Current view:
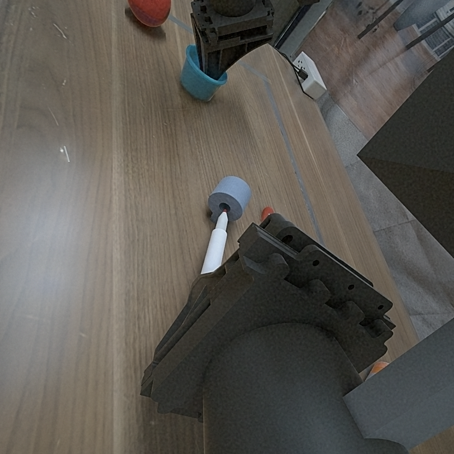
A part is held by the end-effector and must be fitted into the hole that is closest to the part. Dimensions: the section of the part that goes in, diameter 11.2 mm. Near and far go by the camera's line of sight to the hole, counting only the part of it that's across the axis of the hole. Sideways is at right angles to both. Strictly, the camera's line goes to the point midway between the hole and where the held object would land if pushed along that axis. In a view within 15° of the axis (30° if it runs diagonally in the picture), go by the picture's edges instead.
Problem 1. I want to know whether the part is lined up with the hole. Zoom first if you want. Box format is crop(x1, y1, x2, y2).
crop(180, 140, 280, 240)
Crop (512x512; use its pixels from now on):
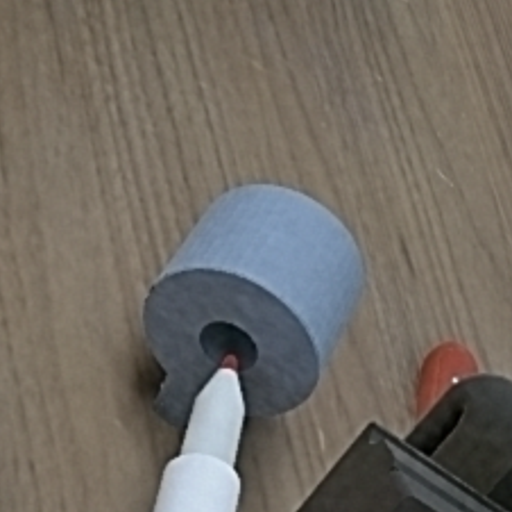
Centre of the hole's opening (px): (228, 346)
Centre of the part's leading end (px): (231, 356)
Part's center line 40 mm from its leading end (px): (200, 485)
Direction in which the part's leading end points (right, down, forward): [0.15, -0.71, 0.68]
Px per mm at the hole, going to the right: 4.4
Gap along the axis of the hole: 2 mm
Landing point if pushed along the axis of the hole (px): (235, 350)
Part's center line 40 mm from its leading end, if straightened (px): (157, 479)
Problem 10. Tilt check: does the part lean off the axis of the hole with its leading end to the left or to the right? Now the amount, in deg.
Left, 12°
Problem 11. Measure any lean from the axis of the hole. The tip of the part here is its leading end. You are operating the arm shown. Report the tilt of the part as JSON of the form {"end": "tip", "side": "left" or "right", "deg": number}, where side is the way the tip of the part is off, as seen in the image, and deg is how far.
{"end": "tip", "side": "left", "deg": 12}
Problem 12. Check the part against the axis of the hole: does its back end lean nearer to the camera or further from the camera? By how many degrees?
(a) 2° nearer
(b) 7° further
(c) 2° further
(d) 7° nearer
d
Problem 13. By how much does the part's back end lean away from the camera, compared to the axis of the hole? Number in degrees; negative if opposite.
-7
